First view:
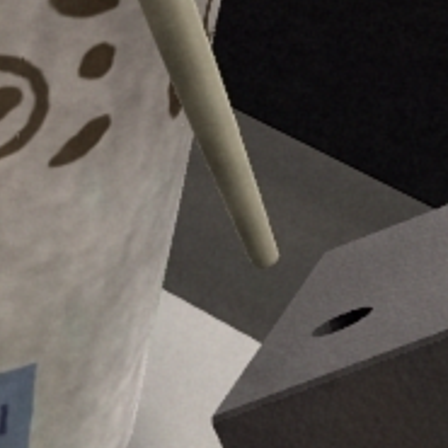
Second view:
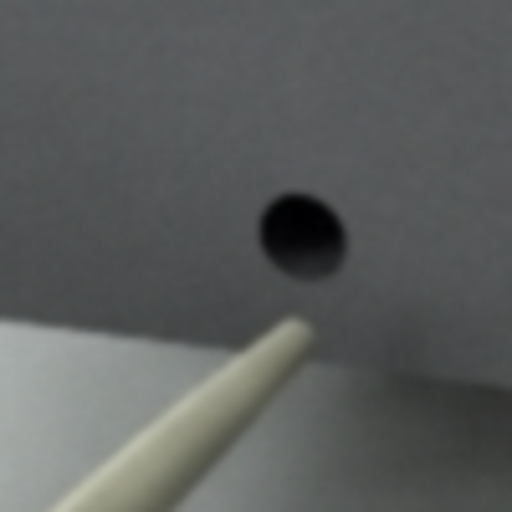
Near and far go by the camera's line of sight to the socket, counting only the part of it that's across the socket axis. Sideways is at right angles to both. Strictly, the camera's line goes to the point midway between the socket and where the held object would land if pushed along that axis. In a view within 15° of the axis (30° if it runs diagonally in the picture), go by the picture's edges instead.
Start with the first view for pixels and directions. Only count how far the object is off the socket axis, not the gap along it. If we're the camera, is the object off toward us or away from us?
toward us

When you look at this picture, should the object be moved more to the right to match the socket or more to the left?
right

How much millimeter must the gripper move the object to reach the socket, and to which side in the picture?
4 mm to the right

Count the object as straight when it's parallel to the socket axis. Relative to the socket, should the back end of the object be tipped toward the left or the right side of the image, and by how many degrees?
Toward the left side, 4 degrees

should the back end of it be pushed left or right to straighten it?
left

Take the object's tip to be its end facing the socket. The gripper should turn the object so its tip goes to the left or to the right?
So the tip goes to the right.

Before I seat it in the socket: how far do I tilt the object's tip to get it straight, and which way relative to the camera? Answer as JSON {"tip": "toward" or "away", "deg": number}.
{"tip": "toward", "deg": 7}
